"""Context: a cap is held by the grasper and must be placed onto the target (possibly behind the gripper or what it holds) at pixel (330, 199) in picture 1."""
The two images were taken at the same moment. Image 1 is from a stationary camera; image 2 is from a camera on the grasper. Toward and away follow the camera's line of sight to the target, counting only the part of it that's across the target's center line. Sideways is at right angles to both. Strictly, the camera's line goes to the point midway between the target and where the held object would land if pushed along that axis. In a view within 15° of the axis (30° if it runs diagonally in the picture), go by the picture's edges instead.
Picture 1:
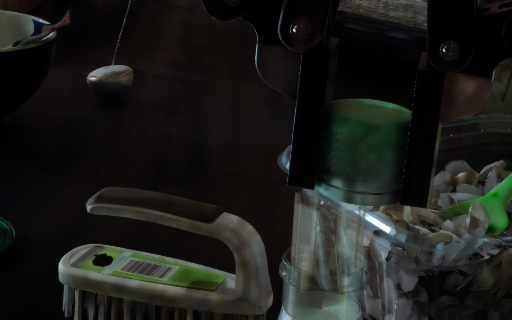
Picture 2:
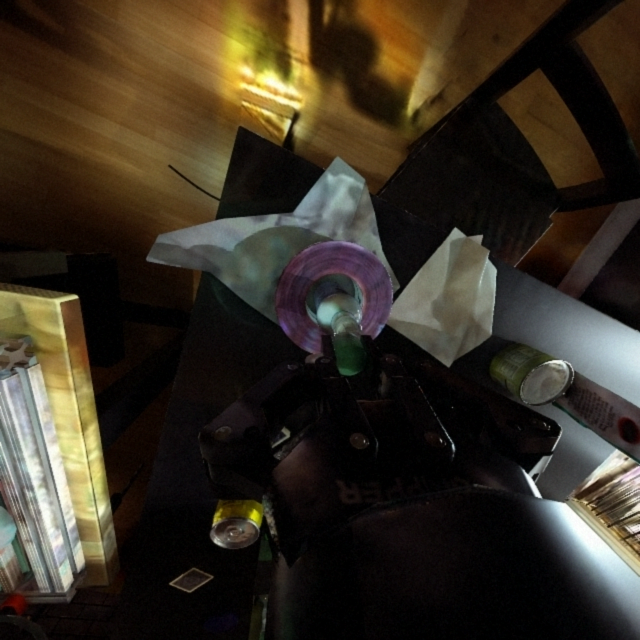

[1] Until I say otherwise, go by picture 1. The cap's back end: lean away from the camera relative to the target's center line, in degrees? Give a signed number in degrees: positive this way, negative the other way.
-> 1
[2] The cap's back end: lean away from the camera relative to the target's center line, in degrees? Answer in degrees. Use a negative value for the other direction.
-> 1
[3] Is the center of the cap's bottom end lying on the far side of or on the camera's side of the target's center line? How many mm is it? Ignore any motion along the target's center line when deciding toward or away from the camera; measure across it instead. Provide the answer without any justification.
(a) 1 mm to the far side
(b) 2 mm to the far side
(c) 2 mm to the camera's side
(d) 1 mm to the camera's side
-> b
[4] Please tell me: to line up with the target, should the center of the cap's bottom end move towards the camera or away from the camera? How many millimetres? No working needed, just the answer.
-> 2 mm towards
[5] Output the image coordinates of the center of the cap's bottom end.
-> (360, 189)
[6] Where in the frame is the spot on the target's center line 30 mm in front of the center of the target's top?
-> (338, 94)
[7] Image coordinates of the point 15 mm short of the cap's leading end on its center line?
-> (366, 137)
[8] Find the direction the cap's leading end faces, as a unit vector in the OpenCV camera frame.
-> [-0.08, 0.94, 0.32]
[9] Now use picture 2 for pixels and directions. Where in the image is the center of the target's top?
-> (353, 341)
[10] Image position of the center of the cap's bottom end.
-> (344, 346)
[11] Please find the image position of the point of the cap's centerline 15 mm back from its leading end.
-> (347, 355)
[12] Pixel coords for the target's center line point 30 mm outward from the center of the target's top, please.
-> (363, 360)
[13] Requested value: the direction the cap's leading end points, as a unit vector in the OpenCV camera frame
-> [-0.06, -0.34, 0.94]
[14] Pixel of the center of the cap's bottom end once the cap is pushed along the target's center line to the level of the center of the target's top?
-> (343, 344)
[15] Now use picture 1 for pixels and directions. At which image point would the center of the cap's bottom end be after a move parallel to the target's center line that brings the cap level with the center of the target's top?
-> (359, 200)
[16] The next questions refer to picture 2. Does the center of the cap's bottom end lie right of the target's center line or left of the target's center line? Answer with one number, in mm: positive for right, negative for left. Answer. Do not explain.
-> -8
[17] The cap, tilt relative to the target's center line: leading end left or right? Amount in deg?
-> 2° right
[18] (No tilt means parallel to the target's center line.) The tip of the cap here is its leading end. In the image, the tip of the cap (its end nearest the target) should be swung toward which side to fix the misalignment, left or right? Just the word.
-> left
